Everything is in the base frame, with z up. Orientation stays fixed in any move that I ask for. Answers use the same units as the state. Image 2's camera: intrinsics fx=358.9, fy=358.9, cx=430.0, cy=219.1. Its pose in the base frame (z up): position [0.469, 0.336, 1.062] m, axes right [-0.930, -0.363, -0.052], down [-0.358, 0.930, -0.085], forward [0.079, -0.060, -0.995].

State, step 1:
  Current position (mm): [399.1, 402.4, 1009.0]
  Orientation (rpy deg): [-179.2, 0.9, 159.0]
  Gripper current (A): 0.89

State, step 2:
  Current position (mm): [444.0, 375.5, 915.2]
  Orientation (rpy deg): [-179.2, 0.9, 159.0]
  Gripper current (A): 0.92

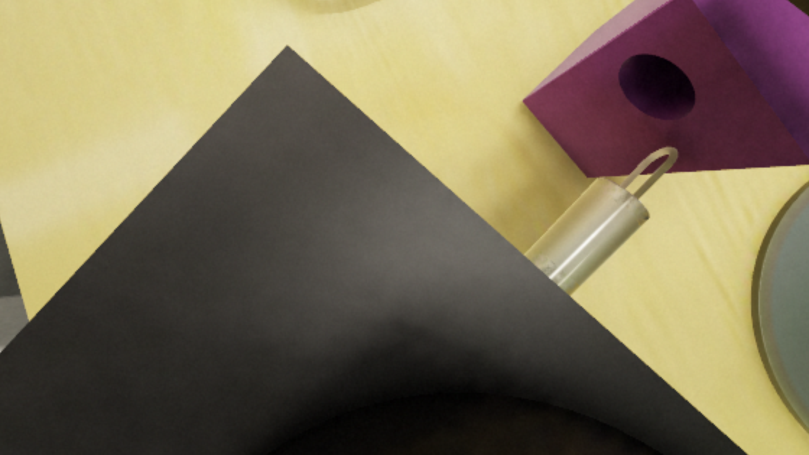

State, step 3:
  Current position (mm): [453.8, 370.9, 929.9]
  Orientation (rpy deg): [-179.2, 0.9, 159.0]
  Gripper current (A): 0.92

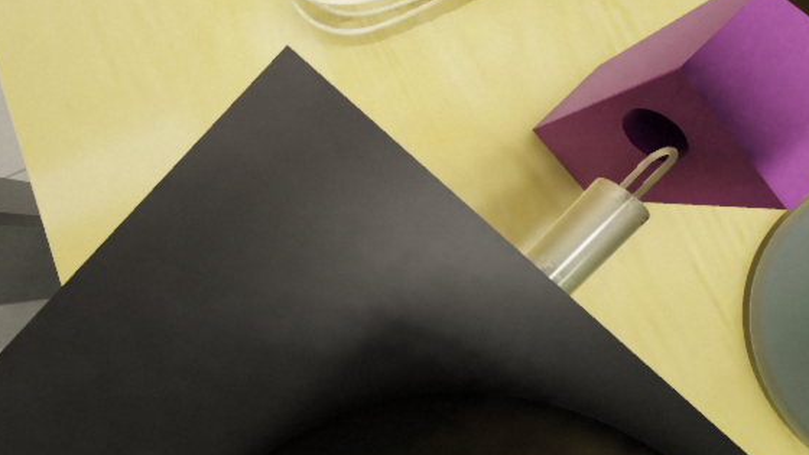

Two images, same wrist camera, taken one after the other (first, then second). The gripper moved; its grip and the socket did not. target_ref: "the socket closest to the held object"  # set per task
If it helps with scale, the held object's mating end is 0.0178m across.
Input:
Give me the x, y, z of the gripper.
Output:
[453.8, 370.9, 929.9]

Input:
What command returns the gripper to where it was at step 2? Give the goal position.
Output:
[444.0, 375.5, 915.2]

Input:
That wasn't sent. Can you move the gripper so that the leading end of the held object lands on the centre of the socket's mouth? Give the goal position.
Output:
[457.8, 367.3, 925.4]
